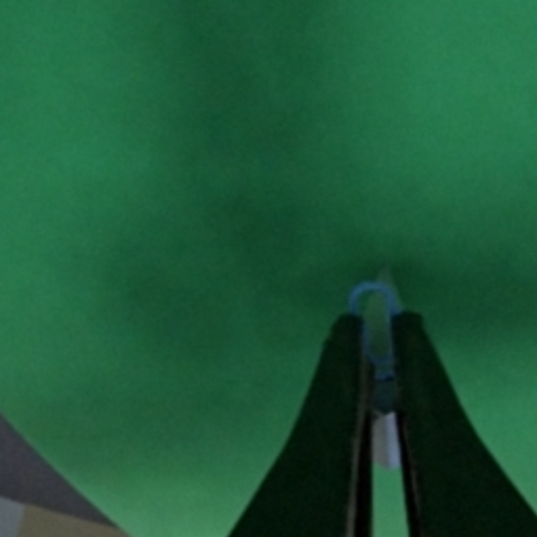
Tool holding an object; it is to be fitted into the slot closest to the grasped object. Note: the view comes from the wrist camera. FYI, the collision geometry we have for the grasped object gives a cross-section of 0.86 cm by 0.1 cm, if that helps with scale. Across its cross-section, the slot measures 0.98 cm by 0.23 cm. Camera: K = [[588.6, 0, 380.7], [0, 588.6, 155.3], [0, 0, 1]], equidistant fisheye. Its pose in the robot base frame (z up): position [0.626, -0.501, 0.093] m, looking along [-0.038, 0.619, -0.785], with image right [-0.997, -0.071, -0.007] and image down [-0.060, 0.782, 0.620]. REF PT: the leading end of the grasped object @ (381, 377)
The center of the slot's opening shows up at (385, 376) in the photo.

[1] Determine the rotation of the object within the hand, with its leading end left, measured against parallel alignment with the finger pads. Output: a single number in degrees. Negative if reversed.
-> 0.1

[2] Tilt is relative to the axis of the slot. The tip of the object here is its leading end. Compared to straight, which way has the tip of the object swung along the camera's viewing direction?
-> Toward the camera

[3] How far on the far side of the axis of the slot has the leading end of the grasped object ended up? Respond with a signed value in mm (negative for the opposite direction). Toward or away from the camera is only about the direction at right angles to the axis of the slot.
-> -1.8

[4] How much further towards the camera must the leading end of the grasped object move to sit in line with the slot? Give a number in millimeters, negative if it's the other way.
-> -1.8

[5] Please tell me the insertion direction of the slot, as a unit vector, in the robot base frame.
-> [-0.11, 0.99, 0.00]

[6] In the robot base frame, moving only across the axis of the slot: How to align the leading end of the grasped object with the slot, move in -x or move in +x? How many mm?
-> -x, 0.6 mm

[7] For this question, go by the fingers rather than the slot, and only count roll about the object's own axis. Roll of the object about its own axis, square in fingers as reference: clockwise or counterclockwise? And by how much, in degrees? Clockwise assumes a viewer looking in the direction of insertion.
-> clockwise, 0.8 degrees

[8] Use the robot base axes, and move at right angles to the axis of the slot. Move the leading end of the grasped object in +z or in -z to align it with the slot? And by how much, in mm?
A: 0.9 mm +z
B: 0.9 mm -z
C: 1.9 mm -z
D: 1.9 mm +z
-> C

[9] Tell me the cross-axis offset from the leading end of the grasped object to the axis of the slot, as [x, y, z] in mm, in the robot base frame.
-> [-0.6, -0.1, -1.9]

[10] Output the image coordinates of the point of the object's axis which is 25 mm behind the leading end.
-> (375, 296)

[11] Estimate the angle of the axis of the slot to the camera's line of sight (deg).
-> 30.3 degrees

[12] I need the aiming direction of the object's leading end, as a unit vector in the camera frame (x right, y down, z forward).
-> [0.04, 0.81, 0.59]

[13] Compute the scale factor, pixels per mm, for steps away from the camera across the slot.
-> 4.2

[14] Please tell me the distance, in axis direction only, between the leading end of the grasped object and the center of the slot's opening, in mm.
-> 2.9 mm

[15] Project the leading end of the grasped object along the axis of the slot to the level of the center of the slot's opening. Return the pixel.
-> (382, 384)

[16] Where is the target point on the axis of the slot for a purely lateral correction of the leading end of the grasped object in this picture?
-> (385, 369)
